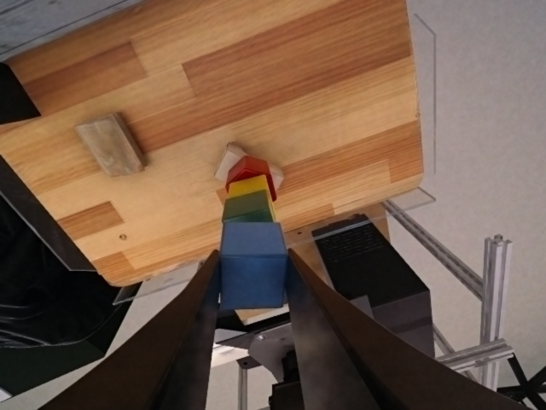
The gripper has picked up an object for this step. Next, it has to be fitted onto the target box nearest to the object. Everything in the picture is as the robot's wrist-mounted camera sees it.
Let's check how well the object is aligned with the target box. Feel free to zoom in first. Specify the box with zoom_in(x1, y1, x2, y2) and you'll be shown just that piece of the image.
zoom_in(190, 170, 340, 320)
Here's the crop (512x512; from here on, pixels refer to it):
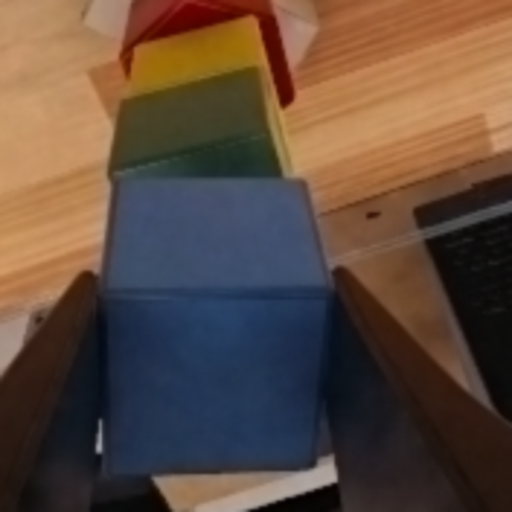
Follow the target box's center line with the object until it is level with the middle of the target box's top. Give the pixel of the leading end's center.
(206, 194)
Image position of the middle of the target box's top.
(208, 219)
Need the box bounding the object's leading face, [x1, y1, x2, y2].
[111, 175, 308, 341]
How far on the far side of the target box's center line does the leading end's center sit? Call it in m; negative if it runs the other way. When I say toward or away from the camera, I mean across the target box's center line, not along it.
-0.0051
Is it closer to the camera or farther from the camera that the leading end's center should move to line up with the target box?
farther
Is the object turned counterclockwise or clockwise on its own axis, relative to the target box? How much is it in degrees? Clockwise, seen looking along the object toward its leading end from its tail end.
clockwise, 16 degrees
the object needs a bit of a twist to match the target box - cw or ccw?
ccw
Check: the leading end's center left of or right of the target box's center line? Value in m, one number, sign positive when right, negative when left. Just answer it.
-0.0002
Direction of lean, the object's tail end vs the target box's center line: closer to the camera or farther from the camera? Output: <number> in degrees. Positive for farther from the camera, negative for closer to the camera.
+1
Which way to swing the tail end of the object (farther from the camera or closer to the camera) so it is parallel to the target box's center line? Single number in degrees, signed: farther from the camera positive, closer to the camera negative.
-1
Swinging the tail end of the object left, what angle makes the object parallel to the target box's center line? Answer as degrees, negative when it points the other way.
+1
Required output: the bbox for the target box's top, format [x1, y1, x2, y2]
[103, 130, 306, 301]
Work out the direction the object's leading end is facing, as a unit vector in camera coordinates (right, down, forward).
[-0.10, -0.45, 0.89]
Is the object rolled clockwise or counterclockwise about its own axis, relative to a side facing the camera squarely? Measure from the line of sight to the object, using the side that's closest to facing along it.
clockwise
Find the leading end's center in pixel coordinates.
(208, 261)
